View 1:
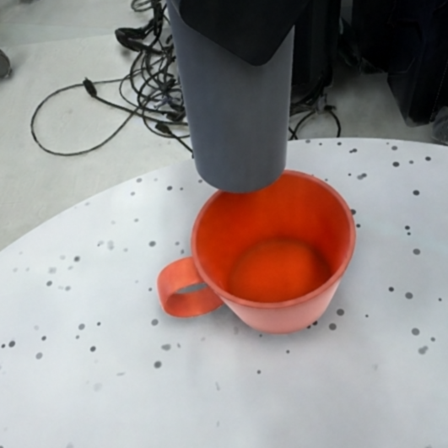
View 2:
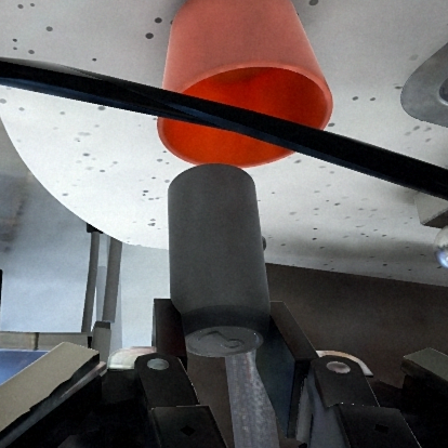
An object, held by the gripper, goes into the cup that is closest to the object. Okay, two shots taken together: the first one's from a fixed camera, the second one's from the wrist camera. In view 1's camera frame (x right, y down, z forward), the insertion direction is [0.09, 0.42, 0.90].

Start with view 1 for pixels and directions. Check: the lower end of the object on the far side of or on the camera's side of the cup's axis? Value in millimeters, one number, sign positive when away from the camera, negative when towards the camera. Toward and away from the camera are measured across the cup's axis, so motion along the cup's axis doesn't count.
11.3

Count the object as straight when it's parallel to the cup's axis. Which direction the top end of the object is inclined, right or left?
It is inclined to the right.

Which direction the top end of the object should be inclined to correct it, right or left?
It should be inclined to the left.

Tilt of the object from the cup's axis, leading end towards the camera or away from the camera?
Towards

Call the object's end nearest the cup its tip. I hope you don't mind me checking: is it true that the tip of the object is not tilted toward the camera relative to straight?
No

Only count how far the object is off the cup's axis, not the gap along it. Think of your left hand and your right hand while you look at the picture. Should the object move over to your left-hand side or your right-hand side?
It should move over to the right-hand side.

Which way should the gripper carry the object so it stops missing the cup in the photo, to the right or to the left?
It should carry it to the right.
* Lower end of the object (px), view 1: [241, 164]
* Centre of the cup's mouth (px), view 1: [271, 232]
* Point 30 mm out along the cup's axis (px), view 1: [261, 170]
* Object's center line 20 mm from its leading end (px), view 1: [237, 105]
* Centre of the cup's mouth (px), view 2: [243, 123]
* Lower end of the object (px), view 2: [210, 187]
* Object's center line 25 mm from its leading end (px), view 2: [215, 254]
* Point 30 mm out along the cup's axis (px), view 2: [253, 203]
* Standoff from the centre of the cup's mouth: 22.4 mm
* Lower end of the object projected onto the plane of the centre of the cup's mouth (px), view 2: [205, 128]
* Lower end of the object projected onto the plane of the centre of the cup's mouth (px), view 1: [251, 209]

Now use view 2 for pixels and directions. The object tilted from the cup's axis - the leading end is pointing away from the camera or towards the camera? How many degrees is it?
8.0° away

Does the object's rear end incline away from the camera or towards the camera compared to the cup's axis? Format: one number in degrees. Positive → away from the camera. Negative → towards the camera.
-8.0
